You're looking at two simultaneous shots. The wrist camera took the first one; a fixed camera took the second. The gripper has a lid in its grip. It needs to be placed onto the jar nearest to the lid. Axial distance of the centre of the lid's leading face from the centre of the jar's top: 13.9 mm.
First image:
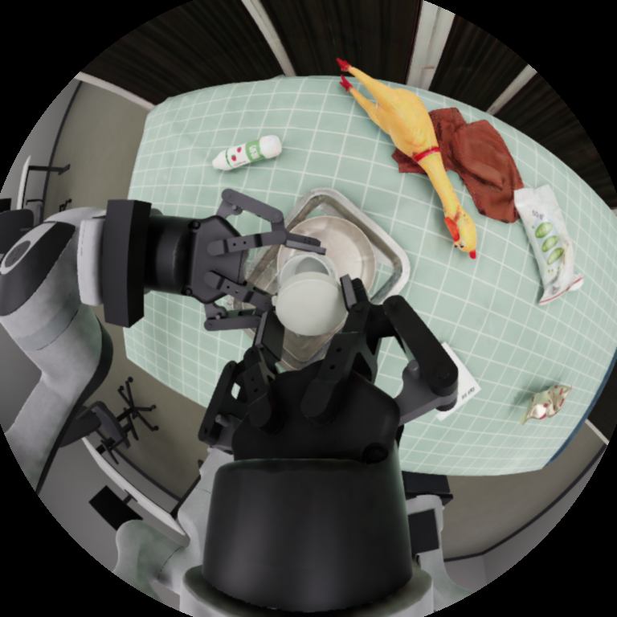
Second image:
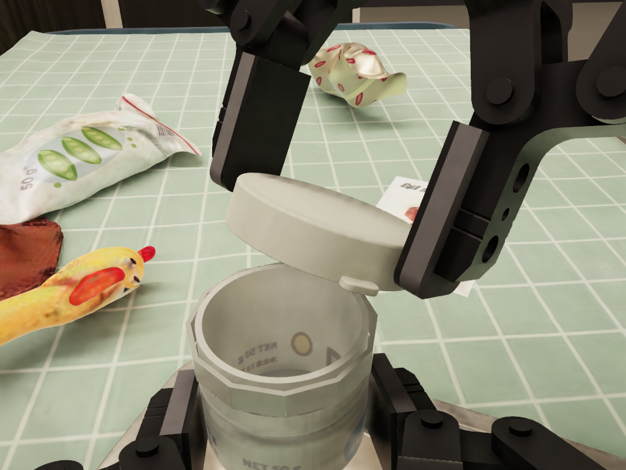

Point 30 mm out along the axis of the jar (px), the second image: (279, 219)
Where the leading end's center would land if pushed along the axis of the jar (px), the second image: (322, 289)
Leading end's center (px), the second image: (323, 249)

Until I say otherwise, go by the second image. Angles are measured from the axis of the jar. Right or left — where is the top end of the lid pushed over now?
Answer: It is pushed over to the right.

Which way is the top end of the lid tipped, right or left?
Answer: It's tipped right.
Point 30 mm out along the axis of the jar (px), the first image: (294, 287)
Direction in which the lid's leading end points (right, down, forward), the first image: [0.00, -0.61, 0.79]
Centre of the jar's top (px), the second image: (282, 315)
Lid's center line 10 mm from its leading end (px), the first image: (308, 309)
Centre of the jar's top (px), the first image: (304, 281)
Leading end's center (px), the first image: (308, 301)
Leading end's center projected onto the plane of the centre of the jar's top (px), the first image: (312, 297)
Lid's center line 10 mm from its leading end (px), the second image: (335, 214)
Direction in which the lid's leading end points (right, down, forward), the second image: [-0.32, 0.92, 0.24]

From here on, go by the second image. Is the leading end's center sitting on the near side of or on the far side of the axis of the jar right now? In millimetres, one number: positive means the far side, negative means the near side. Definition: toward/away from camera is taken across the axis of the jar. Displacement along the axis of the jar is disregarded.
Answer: 10.2

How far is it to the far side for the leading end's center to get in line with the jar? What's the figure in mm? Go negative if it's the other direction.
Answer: -10.2

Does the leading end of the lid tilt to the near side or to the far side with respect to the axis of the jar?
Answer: Near side

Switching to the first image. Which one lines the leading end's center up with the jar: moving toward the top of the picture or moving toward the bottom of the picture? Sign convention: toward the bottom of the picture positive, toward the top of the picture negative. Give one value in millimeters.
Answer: -13.5

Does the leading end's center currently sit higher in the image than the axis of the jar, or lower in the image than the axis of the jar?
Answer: Lower
